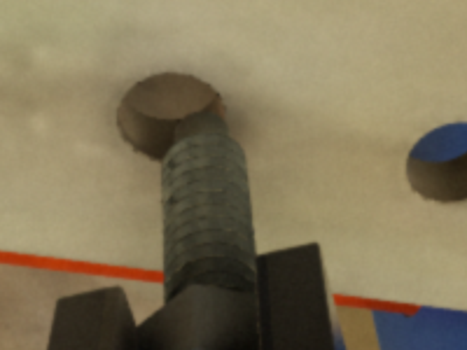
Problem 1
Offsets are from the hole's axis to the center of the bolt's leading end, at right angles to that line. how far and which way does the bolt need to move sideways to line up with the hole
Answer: 3.9 mm left
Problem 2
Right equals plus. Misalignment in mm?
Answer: 3.9 mm
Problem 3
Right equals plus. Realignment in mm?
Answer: -3.9 mm
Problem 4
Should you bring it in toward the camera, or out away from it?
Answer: In toward the camera
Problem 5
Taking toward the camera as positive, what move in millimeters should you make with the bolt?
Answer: 2.1 mm
